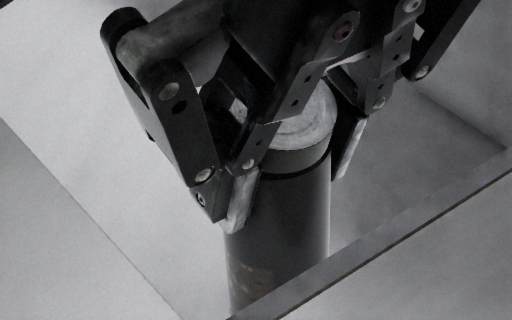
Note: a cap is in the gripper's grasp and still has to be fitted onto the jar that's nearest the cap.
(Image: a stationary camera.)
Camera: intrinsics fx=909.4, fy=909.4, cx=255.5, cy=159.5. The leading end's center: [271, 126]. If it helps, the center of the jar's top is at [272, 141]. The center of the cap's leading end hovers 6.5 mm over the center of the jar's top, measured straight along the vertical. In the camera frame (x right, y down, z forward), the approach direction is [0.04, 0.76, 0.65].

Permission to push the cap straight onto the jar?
No. Swing the cap's rear end 11.3 degrees to the left and 9.6 degrees away from the viewer, pivoting on its leading end. Then guide it straight on.
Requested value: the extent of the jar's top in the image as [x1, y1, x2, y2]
[214, 106, 330, 180]
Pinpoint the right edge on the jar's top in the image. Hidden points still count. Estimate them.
[331, 139]
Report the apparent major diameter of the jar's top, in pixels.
116
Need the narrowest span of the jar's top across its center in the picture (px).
74
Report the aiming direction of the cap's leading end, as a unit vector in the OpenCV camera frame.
[-0.16, 0.63, 0.76]
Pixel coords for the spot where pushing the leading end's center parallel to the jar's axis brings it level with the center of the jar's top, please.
[271, 141]
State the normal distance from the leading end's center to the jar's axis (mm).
0
